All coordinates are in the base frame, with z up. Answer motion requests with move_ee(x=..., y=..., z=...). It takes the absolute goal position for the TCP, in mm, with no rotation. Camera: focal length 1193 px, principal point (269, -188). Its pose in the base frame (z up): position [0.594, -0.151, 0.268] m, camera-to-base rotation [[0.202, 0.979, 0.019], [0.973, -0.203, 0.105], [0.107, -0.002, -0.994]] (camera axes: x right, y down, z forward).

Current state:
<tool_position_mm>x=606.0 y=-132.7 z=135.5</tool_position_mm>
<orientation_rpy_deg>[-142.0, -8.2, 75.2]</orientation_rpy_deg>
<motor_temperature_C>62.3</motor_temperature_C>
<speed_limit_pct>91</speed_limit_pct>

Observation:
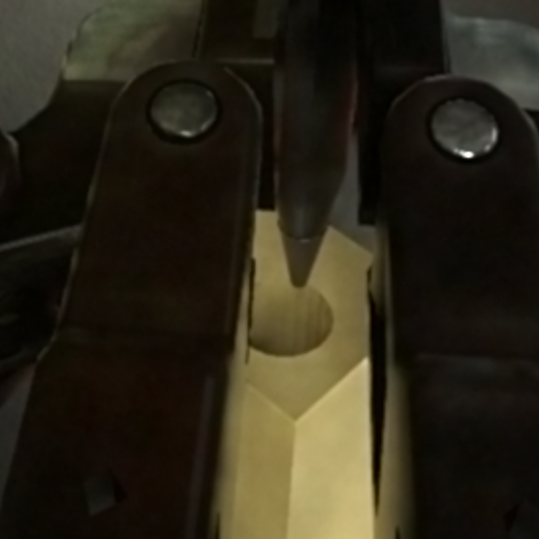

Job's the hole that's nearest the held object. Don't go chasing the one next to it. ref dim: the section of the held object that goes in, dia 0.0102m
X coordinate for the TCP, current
606.0
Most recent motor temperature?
62.3 C
